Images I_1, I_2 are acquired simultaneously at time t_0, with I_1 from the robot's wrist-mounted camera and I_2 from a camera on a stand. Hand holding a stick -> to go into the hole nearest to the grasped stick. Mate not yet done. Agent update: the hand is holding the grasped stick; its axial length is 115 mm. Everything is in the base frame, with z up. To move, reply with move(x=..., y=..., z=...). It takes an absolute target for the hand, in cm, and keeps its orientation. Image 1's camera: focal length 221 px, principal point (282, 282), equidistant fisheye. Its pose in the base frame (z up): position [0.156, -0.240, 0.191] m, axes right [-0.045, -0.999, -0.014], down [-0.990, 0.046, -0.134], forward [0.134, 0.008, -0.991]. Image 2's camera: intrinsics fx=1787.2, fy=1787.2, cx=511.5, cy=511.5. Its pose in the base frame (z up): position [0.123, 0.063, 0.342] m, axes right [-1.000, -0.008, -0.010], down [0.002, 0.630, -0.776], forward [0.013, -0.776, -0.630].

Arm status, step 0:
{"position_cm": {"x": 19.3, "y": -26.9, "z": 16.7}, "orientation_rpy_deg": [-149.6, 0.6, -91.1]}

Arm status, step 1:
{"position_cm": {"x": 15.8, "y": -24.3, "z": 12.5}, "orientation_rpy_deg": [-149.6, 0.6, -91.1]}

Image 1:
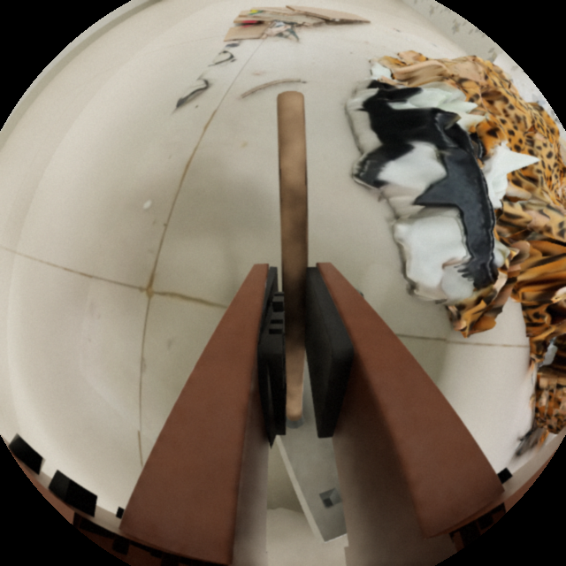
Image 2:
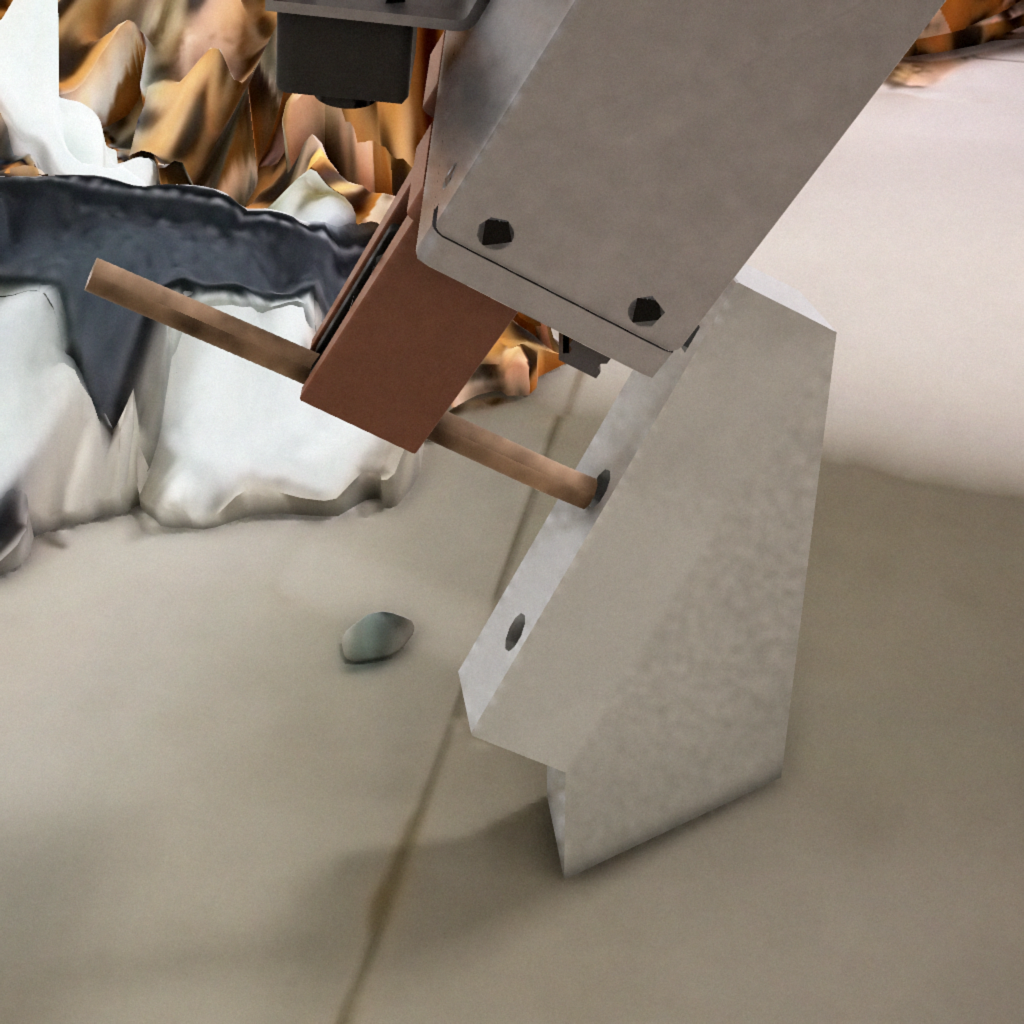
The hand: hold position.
move(x=15.8, y=-24.3, z=12.5)

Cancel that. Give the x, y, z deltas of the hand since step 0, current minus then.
{"x": -3.5, "y": 2.6, "z": -4.2}

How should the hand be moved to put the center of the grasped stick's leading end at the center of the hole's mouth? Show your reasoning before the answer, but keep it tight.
Now at {"x": 15.8, "y": -24.3, "z": 12.5}
Move by {"x": -0.2, "y": 0.0, "z": 0.2}
x: 15.8 - 0.2 = 15.6
y: -24.3 + 0.0 = -24.3
z: 12.5 + 0.2 = 12.7
So: move(x=15.6, y=-24.3, z=12.7)

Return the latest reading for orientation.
[-149.6, 0.6, -91.1]
